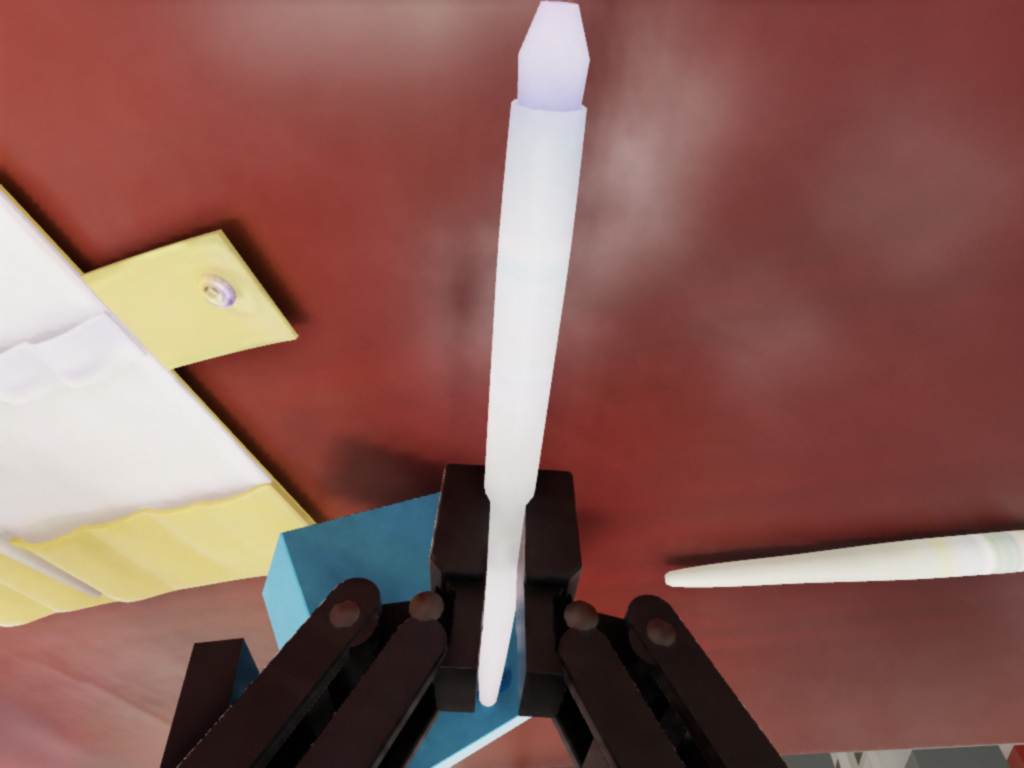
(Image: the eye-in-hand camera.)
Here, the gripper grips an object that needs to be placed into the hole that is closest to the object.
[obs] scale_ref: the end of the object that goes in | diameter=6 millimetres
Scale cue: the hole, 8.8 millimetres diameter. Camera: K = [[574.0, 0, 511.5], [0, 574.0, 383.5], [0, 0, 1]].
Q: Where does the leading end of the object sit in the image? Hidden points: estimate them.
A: [487, 699]
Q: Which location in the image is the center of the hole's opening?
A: [496, 674]
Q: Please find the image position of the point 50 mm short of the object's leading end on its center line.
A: [498, 593]
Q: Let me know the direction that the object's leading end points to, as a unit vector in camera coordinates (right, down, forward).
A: [-0.07, 0.76, 0.65]
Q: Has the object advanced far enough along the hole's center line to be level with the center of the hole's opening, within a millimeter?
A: yes
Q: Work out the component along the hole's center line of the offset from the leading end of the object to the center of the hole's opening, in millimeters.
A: 0.4 mm
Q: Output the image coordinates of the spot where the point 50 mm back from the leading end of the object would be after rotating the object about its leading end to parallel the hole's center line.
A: [584, 611]
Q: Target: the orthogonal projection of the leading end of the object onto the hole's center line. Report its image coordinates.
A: [496, 673]
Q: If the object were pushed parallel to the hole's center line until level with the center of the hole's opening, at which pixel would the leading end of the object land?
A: [487, 699]
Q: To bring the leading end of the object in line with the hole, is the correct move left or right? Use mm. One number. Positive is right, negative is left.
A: 2.3
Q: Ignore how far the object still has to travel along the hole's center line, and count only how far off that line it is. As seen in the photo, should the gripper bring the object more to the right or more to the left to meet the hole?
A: It should bring it more to the right.
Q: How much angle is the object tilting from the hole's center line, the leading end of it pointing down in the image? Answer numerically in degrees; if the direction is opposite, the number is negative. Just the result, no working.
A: 1.7
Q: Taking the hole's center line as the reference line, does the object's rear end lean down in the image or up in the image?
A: up
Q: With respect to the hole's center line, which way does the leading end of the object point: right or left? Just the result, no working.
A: right
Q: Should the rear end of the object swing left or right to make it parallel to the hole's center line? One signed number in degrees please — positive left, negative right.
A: -19.7
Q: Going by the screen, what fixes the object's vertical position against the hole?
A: Bring it higher
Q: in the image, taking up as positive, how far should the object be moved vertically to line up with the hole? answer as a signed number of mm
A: +6.5 mm
